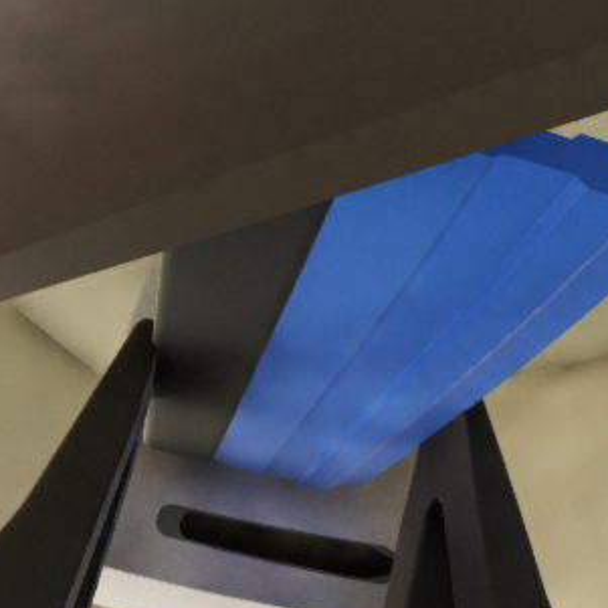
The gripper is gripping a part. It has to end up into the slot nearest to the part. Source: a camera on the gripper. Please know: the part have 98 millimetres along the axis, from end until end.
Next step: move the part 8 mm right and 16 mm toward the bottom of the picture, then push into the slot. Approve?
No. Swing the part's back end 4.9° right and 7.5° toward the top of the picture, pivoting on its leading end. Then make that move, and guide it straight in.
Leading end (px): (254, 461)
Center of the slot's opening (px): (295, 548)
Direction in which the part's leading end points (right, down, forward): [-0.15, 0.54, 0.83]
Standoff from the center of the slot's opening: 2 mm
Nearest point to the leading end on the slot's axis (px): (298, 546)
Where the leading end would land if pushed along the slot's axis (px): (251, 465)
